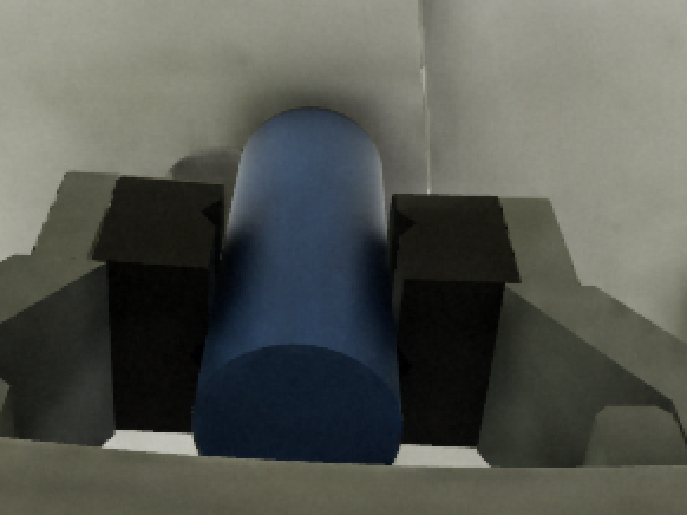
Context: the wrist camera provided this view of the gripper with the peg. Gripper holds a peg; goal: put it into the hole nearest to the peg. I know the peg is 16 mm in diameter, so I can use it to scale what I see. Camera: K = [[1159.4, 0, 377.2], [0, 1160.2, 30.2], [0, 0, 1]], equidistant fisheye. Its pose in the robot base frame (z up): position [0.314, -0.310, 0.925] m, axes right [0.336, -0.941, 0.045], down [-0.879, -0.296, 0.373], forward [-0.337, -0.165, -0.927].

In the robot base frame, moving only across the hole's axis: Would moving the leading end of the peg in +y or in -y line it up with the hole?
+y
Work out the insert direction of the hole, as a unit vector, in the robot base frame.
[0.00, 0.00, -1.00]
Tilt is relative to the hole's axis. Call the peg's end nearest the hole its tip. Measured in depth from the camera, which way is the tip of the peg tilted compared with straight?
Away from the camera
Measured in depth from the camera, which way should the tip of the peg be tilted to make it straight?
Toward the camera
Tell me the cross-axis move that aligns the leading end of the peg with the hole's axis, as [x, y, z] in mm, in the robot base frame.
[-9.2, 7.4, 0.0]
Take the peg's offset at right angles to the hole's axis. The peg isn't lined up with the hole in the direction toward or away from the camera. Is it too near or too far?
Too near
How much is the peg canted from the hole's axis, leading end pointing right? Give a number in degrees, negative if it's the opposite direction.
1
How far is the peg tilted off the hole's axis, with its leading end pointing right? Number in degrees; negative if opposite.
1
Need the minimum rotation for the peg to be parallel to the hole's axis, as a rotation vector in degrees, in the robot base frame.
[2, -4, 0]
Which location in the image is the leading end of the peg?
(310, 171)
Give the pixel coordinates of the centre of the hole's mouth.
(226, 212)
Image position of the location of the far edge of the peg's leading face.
(304, 234)
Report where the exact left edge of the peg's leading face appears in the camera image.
(239, 164)
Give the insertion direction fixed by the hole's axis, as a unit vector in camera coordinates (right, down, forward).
[-0.05, -0.37, 0.93]
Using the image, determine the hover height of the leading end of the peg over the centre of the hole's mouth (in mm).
1.5
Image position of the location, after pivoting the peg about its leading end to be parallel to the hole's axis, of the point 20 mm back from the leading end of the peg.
(309, 270)
